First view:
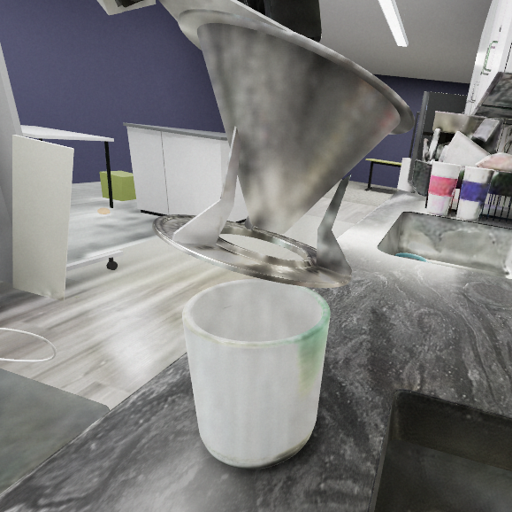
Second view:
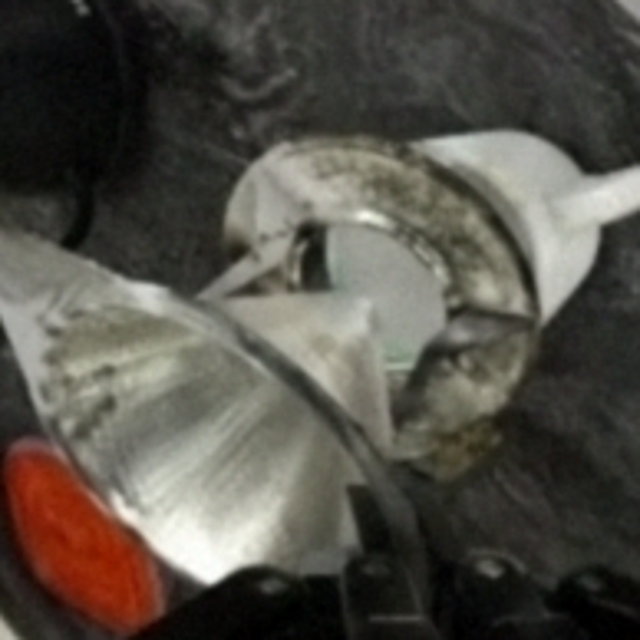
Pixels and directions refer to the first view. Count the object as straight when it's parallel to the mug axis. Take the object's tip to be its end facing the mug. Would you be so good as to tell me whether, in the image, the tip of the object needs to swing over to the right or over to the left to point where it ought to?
It needs to swing 14° over to the right.
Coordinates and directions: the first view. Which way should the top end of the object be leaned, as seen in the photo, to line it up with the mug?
Left
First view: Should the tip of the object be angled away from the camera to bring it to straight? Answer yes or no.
yes
